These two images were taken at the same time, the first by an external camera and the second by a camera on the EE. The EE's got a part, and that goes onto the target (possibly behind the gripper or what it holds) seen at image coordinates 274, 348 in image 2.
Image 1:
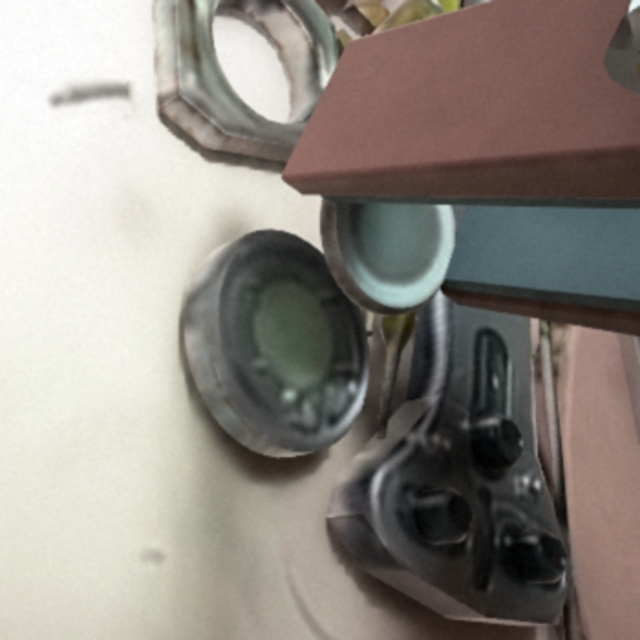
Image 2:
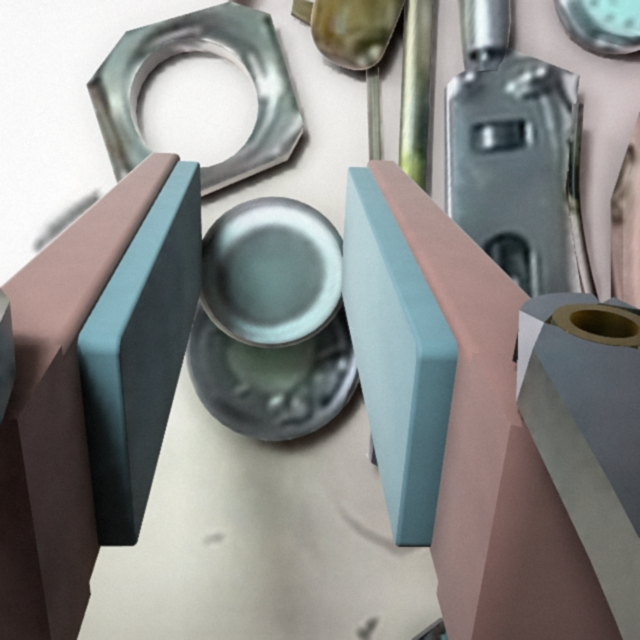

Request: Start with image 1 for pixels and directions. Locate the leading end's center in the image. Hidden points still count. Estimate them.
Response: (381, 229)

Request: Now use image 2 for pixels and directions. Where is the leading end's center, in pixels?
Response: (272, 272)

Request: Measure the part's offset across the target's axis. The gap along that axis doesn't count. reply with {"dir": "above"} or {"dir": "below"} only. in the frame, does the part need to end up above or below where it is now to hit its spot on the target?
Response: {"dir": "below"}

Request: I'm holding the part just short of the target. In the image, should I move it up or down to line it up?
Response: down

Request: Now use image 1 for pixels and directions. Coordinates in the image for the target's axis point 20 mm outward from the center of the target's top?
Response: (413, 298)

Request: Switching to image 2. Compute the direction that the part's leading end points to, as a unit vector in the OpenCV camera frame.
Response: [-0.06, -0.24, 0.97]

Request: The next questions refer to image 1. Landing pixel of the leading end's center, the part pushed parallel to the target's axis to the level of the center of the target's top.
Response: (308, 259)

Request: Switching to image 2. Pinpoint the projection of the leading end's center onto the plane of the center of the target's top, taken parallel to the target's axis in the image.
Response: (272, 276)

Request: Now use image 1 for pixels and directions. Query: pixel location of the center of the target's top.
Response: (297, 336)

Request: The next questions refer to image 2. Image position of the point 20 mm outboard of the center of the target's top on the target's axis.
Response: (274, 355)

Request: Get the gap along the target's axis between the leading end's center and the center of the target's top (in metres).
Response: 0.0134 m

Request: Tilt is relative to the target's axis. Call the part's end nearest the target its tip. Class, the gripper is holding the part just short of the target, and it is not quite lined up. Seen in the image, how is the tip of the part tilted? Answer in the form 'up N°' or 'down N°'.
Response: up 13.0°

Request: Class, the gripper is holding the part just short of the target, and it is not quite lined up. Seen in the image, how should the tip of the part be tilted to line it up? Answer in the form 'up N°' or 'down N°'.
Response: down 13.0°
